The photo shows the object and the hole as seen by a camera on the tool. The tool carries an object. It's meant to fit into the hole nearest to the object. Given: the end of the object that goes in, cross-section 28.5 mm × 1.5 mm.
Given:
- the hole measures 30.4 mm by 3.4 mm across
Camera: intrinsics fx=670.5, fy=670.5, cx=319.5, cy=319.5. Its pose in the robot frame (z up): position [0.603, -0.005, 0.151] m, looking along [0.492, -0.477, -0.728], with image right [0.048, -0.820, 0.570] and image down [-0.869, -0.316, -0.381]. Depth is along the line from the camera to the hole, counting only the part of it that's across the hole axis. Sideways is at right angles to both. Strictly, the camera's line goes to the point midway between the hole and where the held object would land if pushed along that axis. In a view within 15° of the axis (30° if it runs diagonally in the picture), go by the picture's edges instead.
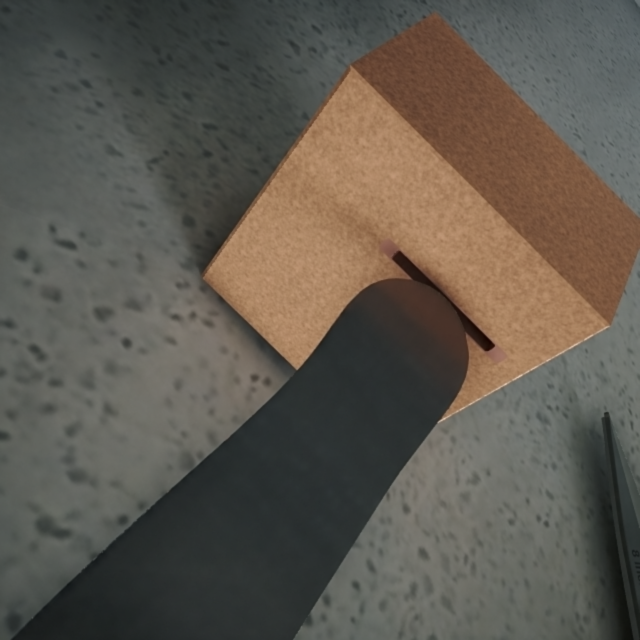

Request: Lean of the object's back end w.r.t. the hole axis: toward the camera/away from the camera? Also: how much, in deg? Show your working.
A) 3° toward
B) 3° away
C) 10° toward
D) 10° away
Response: If it were straight, the object would be seen about 40° from end-on
It's seen about 43° from end-on
Its back end leans 43 - 40 = 3° away from the camera, so its leading end points toward the camera
=> B
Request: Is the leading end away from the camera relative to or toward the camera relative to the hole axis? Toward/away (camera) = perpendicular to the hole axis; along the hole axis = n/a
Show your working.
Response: Leading end at (444, 299), hole at (443, 301)
Gap along the axis ≈ 3.0 mm
Pushed straight in, it lands at (449, 291)
Its miss has a component of 11.4 px toward the camera
Scale that way ≈ 3.54 px/mm
Offset = 11.4 / 3.54 = 3.2 mm
=> Toward
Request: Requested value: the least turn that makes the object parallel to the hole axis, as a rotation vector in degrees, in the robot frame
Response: [2, 3, 1]
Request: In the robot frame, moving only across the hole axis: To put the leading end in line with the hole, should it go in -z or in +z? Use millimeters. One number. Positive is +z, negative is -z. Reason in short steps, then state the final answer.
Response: Move right ≈ 0.1 mm, along [-0.53, -0.78, 0.34]
Move away from the camera ≈ 3.2 mm, along [-0.19, -0.28, -0.94]
z: 0.1 × 0.34 + 3.2 × -0.94 = -3.0 mm
=> -3.0
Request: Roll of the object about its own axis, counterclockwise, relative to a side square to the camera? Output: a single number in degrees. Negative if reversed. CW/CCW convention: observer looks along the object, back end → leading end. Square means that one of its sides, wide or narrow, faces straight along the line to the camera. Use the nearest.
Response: -11
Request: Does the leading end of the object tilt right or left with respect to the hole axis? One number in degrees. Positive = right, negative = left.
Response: +2
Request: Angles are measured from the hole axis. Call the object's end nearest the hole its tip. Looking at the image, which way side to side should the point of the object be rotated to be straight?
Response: Left
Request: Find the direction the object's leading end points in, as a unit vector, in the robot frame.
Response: [0.82, -0.56, 0.06]
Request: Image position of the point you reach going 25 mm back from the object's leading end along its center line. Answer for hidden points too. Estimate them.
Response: (389, 369)
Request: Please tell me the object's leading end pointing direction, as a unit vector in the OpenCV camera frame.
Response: [0.54, -0.56, 0.63]
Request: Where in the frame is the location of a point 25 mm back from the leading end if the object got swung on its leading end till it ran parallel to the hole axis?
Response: (395, 367)
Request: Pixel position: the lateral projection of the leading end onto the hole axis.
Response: (438, 308)
